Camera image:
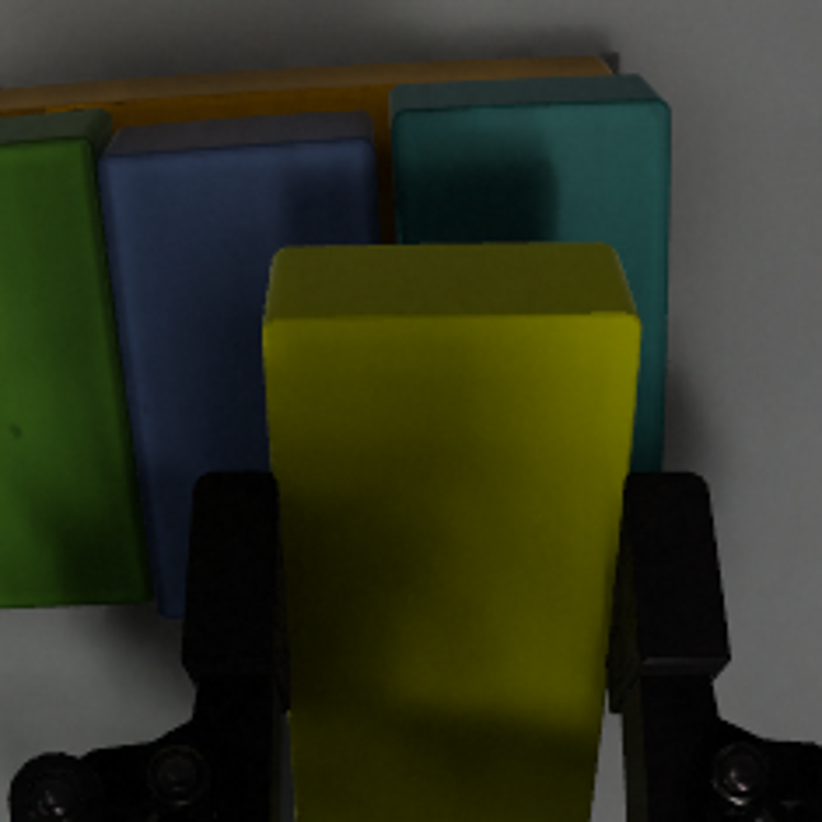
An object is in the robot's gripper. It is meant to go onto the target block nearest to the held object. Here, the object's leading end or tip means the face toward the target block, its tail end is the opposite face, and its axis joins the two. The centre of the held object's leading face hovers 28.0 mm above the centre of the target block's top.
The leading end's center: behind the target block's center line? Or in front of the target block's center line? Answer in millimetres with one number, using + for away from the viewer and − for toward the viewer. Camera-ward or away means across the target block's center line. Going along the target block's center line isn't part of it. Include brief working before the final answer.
Leading end at (443, 521), target block at (257, 398)
Gap along the axis ≈ 28.0 mm
Pushed straight on, it lands at (429, 403)
Its miss has a component of 3.5 px away from the viewer
Scale that way ≈ 7.88 px/mm
Offset = 3.5 / 7.88 = 0.4 mm
Answer: +0.4

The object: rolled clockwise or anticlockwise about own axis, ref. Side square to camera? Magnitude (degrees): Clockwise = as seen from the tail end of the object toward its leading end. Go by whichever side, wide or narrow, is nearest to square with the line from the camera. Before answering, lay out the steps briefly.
Across its leading end, its midline runs from (288, 523) to (597, 518)
Square to the camera, that would run from (288, 531) to (598, 510)
So it's rolled about 4° clockwise
Answer: clockwise, 4°

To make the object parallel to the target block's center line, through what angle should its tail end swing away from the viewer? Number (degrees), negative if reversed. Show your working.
If it were straight, the object would be seen about 29° from end-on
It's seen about 36° from end-on
Its tail end leans 36 - 29 = 7° away from the viewer, so its leading end points toward the viewer
Answer: -7

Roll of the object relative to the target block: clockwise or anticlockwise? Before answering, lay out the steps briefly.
Across its leading end, its midline runs from (288, 523) to (597, 518)
Matched to the target block, that would run from (288, 527) to (598, 514)
So it's rolled about 2° clockwise
Answer: clockwise

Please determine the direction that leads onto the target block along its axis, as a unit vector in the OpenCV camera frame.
[0.02, -0.43, 0.90]

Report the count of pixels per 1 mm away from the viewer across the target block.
7.9

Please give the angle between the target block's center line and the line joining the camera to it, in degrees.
25°

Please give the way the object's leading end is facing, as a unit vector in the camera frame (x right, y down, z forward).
[0.03, -0.53, 0.85]

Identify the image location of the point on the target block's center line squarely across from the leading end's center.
(241, 516)
